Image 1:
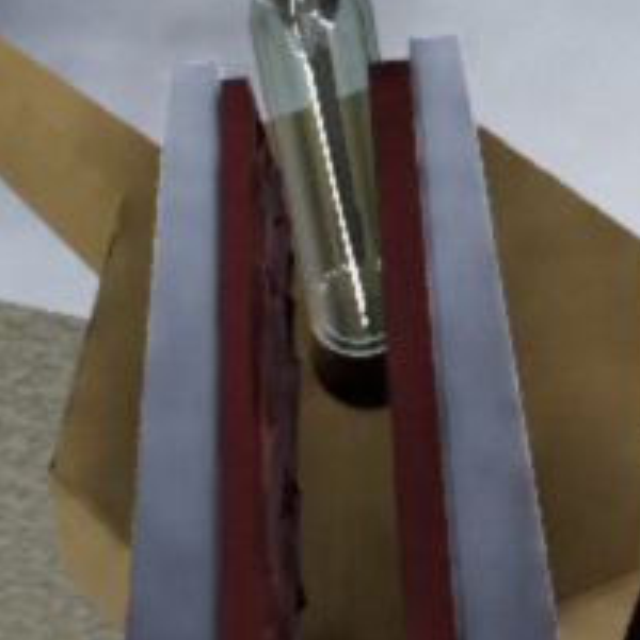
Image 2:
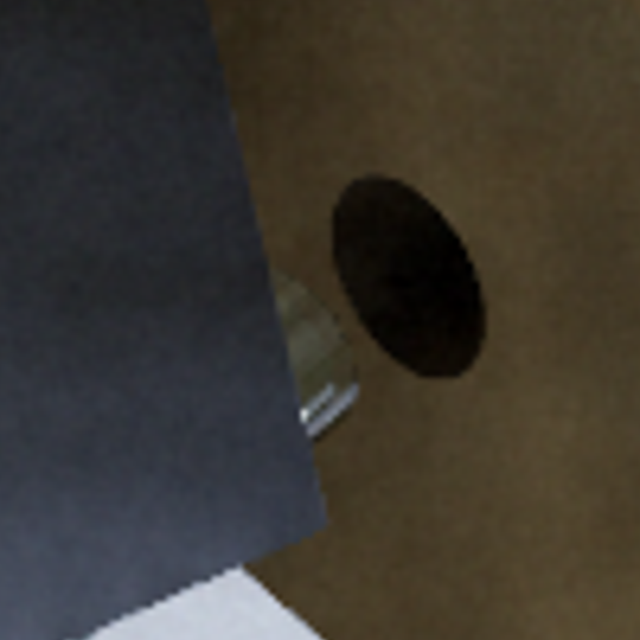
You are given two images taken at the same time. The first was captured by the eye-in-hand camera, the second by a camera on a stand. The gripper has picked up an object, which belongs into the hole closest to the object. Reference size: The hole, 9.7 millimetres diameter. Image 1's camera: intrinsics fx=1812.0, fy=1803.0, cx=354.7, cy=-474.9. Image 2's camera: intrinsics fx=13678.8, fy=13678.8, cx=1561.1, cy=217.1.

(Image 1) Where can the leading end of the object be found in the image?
(363, 309)

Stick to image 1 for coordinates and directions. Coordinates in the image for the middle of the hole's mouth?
(367, 350)

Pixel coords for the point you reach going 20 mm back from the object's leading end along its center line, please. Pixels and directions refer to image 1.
(334, 148)

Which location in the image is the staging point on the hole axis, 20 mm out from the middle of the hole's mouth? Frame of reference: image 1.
(377, 227)

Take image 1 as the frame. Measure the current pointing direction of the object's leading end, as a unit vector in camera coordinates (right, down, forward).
[0.11, 0.84, 0.53]

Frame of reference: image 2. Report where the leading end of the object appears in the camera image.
(282, 339)

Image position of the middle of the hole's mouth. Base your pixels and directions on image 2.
(408, 277)

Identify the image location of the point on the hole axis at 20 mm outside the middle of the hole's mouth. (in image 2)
(71, 458)

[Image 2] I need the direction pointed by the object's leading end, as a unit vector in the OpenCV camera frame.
[0.52, -0.50, 0.69]

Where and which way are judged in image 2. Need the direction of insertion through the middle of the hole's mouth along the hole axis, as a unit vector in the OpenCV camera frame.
[0.67, -0.39, 0.63]

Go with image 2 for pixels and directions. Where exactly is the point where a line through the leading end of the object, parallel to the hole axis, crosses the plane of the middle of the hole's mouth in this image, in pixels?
(414, 268)

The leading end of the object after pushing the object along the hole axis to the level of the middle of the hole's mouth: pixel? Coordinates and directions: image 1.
(359, 355)

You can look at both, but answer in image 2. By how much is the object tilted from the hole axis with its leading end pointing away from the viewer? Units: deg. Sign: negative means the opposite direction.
6

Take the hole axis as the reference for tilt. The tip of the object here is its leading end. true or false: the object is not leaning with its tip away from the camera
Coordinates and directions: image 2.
false

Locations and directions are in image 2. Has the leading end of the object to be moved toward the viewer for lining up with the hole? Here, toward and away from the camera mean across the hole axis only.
no

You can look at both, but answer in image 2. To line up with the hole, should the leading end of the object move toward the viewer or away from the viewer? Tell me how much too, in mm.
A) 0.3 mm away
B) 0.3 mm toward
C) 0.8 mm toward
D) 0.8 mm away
D

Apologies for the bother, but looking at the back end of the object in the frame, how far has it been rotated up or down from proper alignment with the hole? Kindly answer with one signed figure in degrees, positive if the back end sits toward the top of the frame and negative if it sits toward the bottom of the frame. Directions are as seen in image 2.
-10°
